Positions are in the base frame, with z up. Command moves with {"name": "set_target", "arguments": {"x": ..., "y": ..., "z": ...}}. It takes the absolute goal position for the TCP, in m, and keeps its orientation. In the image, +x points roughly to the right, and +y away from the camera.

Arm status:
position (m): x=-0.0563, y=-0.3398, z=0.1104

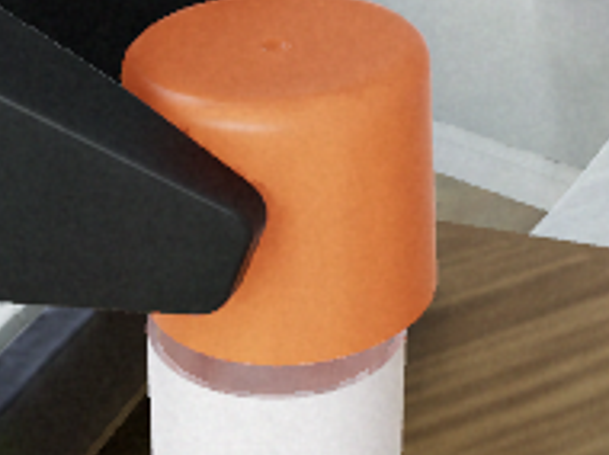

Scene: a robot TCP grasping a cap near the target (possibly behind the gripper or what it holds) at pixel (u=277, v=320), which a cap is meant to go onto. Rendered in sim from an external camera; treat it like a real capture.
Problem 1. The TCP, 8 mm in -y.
{"name": "set_target", "arguments": {"x": -0.0563, "y": -0.3478, "z": 0.1104}}
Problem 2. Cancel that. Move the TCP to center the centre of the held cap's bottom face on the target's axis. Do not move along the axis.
{"name": "set_target", "arguments": {"x": -0.0577, "y": -0.3418, "z": 0.1104}}
